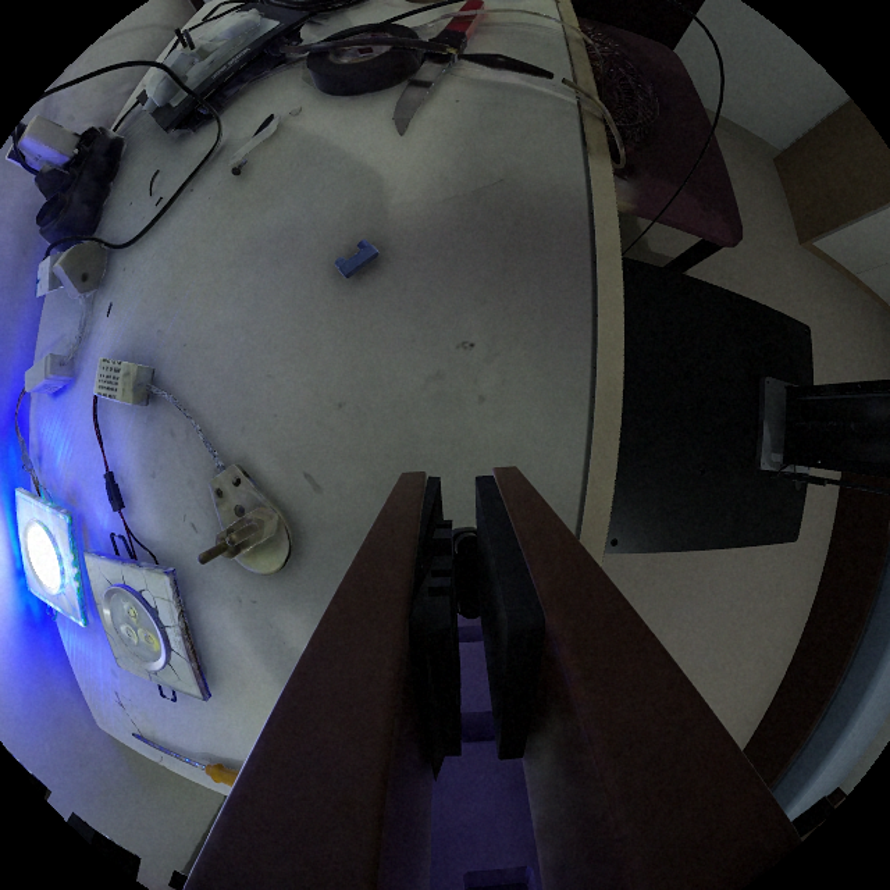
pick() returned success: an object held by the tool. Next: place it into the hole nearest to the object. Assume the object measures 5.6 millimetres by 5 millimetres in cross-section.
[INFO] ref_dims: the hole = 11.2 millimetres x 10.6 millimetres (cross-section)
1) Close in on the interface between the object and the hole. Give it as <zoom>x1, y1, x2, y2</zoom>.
<zoom>230, 450, 590, 810</zoom>
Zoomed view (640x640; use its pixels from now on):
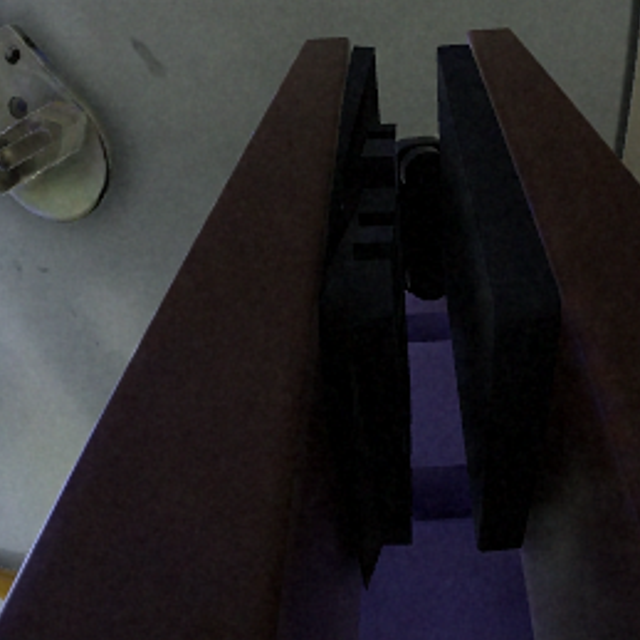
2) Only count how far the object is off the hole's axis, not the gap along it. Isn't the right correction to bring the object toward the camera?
No
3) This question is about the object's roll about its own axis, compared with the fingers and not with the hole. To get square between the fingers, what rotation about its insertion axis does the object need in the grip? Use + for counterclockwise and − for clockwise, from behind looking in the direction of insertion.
-11°
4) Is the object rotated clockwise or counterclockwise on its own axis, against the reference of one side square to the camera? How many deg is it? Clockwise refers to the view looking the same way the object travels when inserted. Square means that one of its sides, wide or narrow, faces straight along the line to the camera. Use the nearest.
counterclockwise, 13°
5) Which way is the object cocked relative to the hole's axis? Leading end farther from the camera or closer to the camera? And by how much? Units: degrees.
farther, 1°
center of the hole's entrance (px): (449, 491)
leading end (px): (427, 291)
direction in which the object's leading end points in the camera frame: [0.05, 1.00, 0.06]
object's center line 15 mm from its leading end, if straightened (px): (422, 162)
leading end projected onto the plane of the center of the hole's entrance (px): (432, 501)
